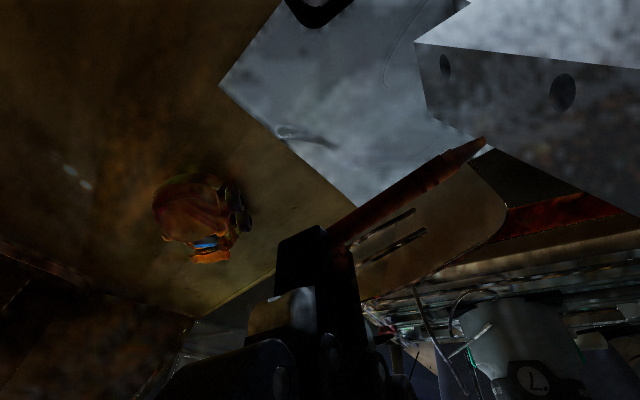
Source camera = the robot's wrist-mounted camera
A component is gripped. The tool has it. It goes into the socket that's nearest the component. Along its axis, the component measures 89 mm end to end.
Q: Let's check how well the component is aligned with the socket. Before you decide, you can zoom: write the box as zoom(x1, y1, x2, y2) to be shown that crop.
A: zoom(370, 0, 620, 250)
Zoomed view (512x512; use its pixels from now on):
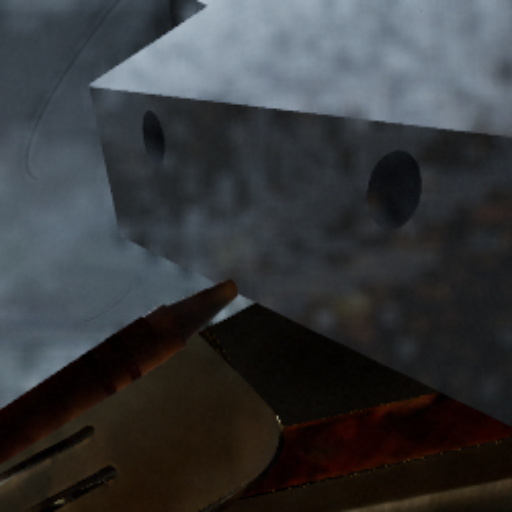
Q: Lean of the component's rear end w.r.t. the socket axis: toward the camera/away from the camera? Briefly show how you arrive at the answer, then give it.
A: If it were straight, the component would be seen about 60° from end-on
It's seen about 71° from end-on
Its rear end leans 71 - 60 = 11° away from the camera, so its leading end points toward the camera
So: away
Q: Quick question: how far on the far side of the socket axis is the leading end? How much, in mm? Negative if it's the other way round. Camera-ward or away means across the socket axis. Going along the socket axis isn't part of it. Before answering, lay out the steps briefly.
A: Leading end at (234, 287), socket at (392, 192)
Gap along the axis ≈ 28.6 mm
Pushed straight in, it lands at (394, 190)
Its miss has a component of 2.2 px toward the camera
Scale that way ≈ 6.03 px/mm
Offset = 2.2 / 6.03 = 0.4 mm
So: -0.4
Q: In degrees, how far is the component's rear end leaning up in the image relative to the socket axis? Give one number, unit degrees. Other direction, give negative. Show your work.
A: Leading end at (234, 287)
30 mm back along its center line: (75, 389)
If it were straight, that would be at (76, 382)
The difference has a component of 5.8 px down in the image
At about 5.72 px/mm, that's 5.8 / 5.72 = 1.0 mm
Its rear end leans asin(1.0 / 30) = 2° that way, so its leading end points up in the image
So: -2
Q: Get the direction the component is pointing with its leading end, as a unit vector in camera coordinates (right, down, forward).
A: [0.79, -0.56, -0.26]
